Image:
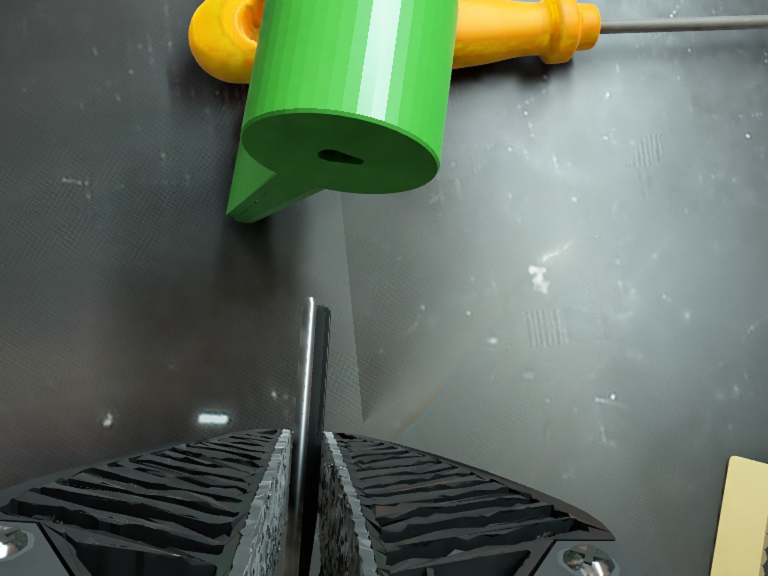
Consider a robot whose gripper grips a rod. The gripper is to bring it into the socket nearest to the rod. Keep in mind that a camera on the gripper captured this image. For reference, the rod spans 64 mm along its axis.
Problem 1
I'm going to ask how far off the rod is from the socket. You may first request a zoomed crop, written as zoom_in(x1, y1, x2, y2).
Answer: zoom_in(80, 116, 540, 576)
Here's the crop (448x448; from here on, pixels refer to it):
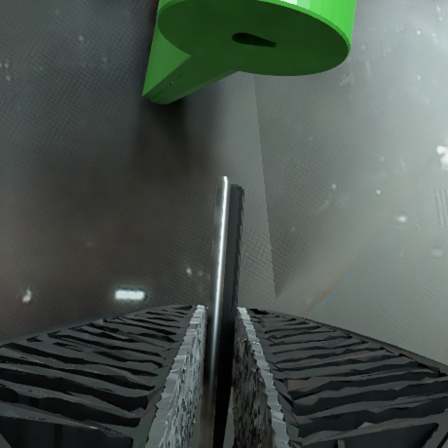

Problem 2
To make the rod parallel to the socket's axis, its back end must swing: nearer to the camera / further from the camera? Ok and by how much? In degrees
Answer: Further, 0.6°

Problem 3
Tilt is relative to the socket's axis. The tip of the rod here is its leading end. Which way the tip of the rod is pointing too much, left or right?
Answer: It points too much to the left.

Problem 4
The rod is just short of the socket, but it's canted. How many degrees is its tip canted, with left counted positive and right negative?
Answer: +4.6°

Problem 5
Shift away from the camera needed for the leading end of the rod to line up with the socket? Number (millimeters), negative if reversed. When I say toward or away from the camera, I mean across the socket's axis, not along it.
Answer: -1.6
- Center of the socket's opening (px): (253, 41)
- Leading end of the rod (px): (231, 178)
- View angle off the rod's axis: 78.9°
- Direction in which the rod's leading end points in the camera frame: [0.05, -0.98, 0.21]
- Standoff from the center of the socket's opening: 25.5 mm
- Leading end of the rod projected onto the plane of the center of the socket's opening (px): (251, 44)
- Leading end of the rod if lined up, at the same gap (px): (232, 176)
